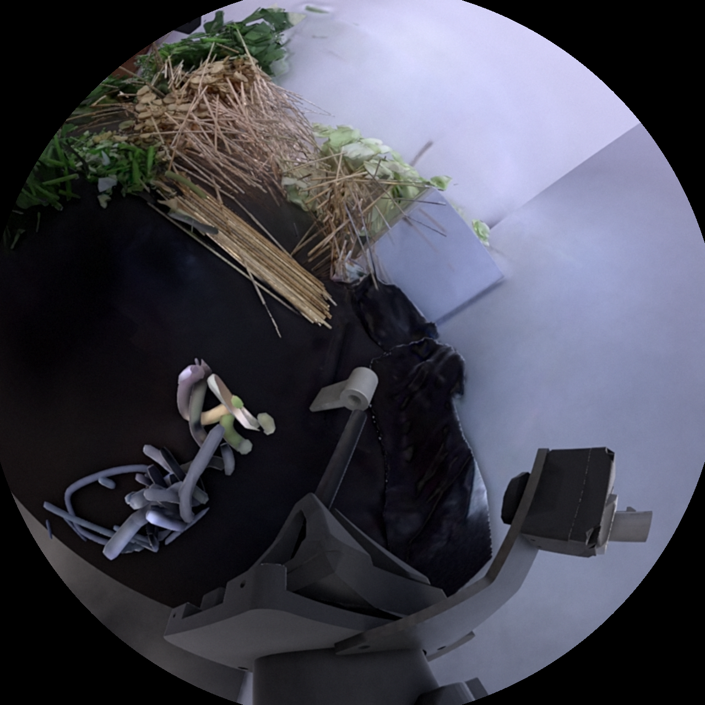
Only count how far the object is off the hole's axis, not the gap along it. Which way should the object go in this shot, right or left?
It should go left.
